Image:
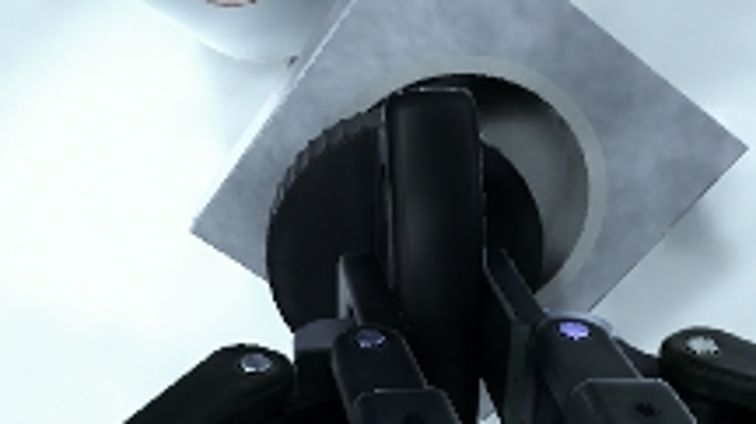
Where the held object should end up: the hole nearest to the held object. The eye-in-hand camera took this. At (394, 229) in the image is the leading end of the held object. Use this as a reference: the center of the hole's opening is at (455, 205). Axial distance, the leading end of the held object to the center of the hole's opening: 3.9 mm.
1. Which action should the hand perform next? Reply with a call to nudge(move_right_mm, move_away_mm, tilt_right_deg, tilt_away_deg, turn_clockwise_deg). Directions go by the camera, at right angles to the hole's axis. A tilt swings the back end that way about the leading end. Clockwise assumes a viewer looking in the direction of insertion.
nudge(17.6, -0.5, -4, 1, 0)
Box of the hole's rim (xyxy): [323, 73, 588, 322]
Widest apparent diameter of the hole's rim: 268 px
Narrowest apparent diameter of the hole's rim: 245 px
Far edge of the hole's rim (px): (483, 318)
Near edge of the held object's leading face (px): (359, 110)
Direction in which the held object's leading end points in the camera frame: [-0.05, -0.35, 0.94]
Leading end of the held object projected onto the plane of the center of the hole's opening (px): (393, 224)
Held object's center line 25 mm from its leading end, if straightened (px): (400, 269)
